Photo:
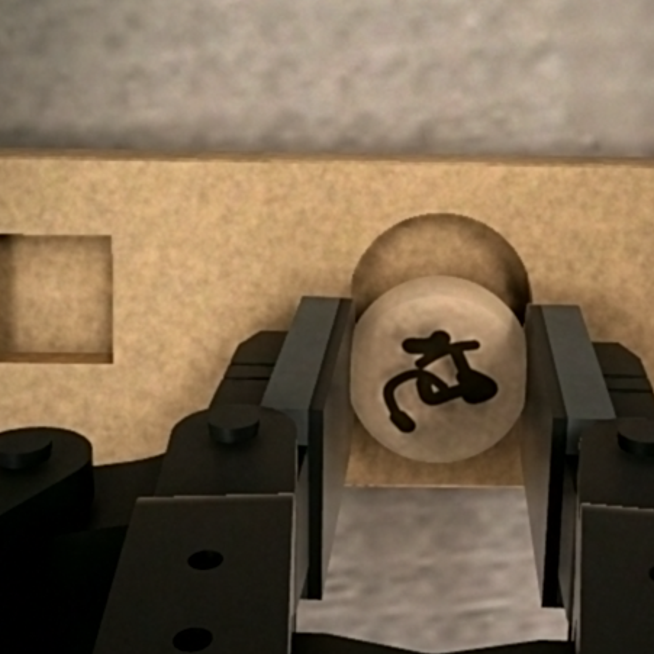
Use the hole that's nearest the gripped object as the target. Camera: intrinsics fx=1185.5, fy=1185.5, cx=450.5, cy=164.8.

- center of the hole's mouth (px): (440, 304)
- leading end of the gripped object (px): (438, 353)
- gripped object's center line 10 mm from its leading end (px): (438, 383)
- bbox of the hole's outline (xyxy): [348, 212, 532, 394]
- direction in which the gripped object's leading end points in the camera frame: [0.00, -0.24, 0.97]
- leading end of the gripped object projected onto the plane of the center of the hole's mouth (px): (438, 350)

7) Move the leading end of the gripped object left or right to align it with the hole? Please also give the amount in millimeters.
0 mm

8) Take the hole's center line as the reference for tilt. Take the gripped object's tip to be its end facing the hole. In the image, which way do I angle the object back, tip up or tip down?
Tip down

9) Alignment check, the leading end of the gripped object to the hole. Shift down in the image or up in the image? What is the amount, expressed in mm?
up, 7 mm

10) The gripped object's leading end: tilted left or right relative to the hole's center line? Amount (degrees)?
right, 1°
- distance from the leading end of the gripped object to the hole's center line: 7 mm
